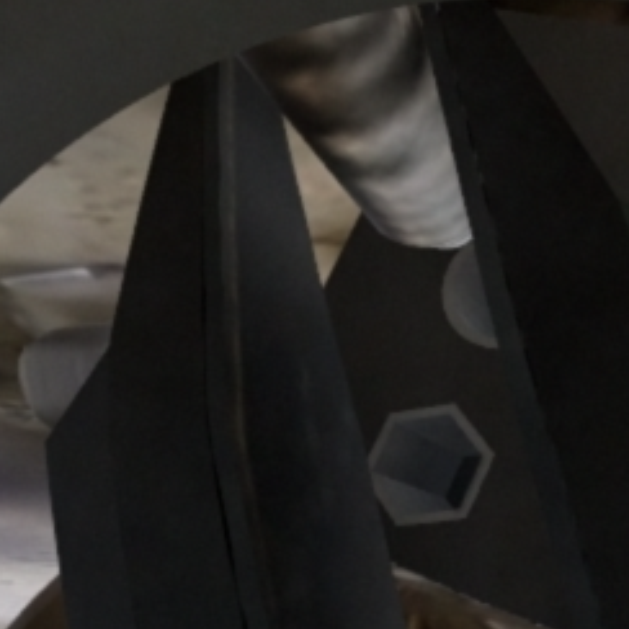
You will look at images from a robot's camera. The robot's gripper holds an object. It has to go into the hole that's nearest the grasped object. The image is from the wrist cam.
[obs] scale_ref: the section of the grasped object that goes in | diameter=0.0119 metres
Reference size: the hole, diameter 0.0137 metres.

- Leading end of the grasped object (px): (453, 223)
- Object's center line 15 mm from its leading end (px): (401, 145)
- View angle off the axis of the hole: 25°
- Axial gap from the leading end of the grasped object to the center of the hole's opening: 24 mm
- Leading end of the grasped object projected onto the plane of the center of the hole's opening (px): (514, 303)
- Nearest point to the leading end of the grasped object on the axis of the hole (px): (443, 201)
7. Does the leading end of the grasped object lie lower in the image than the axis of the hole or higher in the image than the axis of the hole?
Lower
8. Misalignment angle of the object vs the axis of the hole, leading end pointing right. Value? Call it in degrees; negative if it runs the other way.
-1
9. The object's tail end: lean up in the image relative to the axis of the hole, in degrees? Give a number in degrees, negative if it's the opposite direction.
0
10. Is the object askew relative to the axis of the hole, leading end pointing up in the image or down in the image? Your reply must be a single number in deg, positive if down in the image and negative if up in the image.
0
